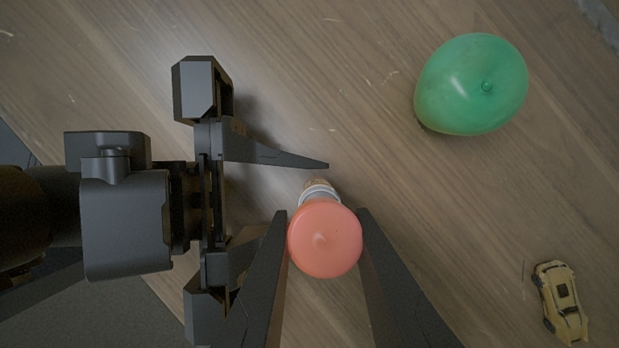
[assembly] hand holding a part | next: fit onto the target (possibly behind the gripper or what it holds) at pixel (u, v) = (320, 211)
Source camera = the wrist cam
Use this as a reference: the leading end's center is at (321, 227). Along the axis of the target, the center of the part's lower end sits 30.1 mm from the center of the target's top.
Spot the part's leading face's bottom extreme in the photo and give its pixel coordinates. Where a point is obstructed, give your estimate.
(321, 259)
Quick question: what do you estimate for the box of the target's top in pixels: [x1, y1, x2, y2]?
[298, 189, 343, 233]
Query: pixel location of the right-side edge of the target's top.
(343, 211)
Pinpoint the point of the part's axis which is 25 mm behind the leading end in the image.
(325, 240)
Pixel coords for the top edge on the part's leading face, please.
(321, 196)
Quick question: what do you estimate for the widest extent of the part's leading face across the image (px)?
63 px
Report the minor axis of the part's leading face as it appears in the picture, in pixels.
62 px
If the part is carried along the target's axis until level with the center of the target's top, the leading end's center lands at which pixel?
(319, 213)
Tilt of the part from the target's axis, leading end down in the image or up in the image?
down
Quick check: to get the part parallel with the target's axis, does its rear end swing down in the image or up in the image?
down
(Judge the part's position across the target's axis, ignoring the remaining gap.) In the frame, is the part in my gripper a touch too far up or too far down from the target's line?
down
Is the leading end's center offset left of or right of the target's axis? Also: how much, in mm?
left, 0.8 mm
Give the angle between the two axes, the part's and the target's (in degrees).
5°
